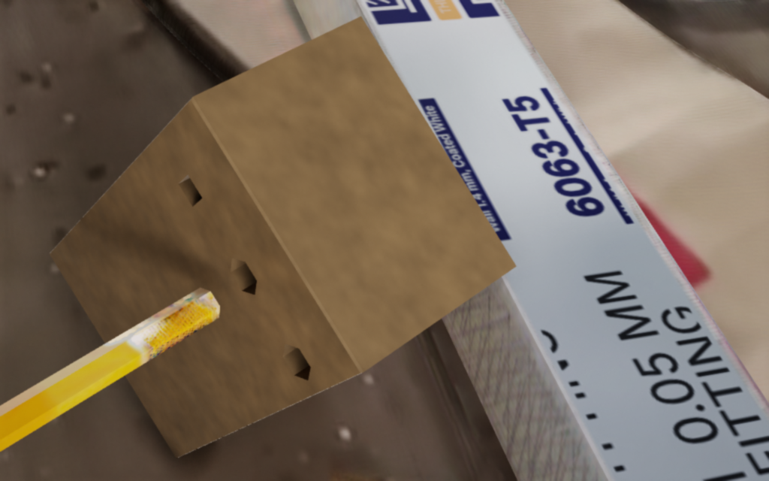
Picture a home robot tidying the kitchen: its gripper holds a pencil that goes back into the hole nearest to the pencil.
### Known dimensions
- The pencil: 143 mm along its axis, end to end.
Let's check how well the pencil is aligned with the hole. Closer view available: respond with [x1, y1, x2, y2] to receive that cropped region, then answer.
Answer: [90, 220, 270, 400]
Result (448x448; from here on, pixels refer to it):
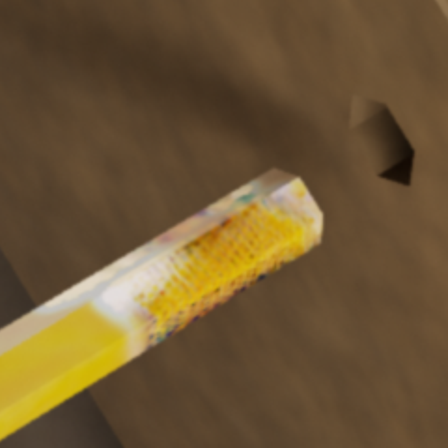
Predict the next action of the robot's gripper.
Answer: Move the pencil 1 mm up in the image and 4 mm toward the camera. Then guide it straight in.
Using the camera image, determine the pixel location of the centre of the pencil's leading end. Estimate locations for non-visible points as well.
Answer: (297, 205)
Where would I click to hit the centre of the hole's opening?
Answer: (381, 140)
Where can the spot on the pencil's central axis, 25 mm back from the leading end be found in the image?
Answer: (76, 338)
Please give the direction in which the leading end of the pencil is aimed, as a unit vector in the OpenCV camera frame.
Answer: [0.71, -0.44, 0.55]
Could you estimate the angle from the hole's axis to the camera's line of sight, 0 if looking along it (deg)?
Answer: 62 deg
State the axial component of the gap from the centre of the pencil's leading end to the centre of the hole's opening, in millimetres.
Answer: 9 mm
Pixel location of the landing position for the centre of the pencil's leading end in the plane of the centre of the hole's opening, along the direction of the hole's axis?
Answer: (369, 162)
